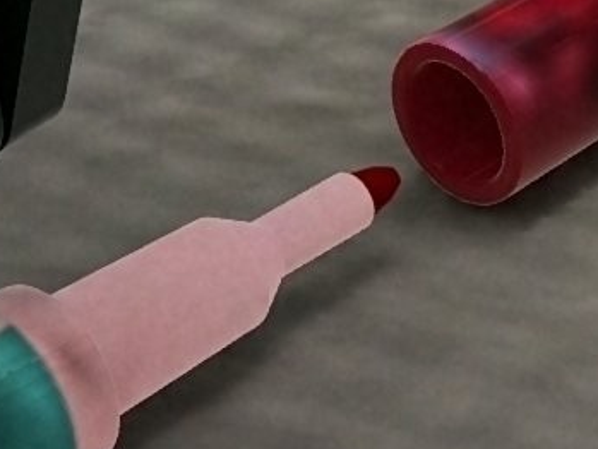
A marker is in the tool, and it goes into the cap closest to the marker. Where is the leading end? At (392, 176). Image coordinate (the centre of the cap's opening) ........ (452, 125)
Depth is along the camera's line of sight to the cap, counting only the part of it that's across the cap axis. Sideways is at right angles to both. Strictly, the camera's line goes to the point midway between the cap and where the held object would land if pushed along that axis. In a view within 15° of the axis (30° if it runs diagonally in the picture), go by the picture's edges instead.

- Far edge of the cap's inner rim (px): (418, 145)
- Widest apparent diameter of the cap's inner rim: 134 px
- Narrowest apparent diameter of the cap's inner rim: 79 px
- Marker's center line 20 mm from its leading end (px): (218, 277)
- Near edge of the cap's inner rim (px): (486, 104)
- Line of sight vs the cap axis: 54 deg
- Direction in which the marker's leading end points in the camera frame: [0.67, -0.39, 0.63]

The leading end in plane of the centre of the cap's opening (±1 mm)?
No
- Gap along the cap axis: 7.2 mm
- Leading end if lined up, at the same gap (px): (392, 160)
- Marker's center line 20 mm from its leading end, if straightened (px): (219, 279)
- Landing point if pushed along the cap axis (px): (452, 141)

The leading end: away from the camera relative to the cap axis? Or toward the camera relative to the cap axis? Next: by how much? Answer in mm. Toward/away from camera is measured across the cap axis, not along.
1.2 mm away

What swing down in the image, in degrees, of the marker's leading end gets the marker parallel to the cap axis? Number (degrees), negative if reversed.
-1
